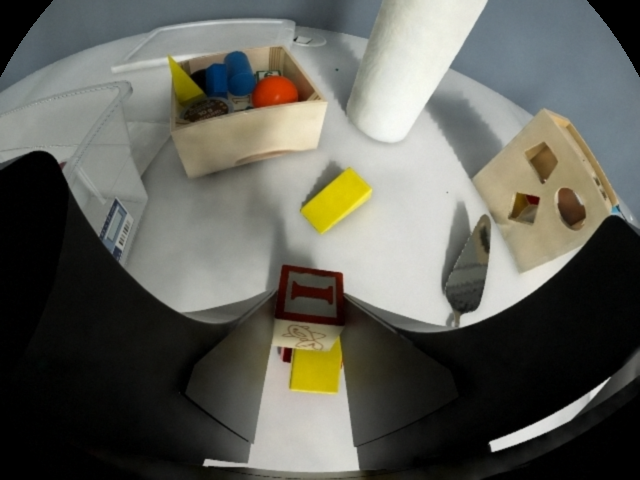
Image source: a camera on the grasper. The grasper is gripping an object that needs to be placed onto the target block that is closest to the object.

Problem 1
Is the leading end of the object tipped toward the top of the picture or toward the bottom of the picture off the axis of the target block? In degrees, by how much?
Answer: Down, 23°

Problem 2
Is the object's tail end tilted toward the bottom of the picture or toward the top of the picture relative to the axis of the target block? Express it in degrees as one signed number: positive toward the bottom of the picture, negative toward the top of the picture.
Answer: -23

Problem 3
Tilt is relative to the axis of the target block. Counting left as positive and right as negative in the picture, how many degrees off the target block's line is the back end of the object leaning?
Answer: -2°

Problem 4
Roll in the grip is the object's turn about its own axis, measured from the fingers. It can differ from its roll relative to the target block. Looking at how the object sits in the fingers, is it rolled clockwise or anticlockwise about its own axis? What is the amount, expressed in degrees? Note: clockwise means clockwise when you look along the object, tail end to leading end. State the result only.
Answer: Clockwise, 1°

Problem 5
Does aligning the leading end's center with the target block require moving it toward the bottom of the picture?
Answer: Yes

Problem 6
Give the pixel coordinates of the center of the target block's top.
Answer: (319, 343)

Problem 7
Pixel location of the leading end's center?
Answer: (302, 324)

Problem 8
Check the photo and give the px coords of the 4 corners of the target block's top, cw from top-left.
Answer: (301, 291), (347, 297), (338, 394), (289, 390)

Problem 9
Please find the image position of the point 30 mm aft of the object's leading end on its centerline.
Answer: (311, 294)

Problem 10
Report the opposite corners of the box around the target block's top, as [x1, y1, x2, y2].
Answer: [289, 291, 347, 394]

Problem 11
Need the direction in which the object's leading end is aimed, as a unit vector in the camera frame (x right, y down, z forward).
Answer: [-0.19, 0.71, 0.68]

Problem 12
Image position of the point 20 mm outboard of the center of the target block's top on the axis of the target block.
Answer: (326, 344)

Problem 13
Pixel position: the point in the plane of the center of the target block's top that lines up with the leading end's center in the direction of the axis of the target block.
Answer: (300, 325)

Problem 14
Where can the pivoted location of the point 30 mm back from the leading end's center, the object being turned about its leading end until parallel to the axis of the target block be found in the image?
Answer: (310, 320)
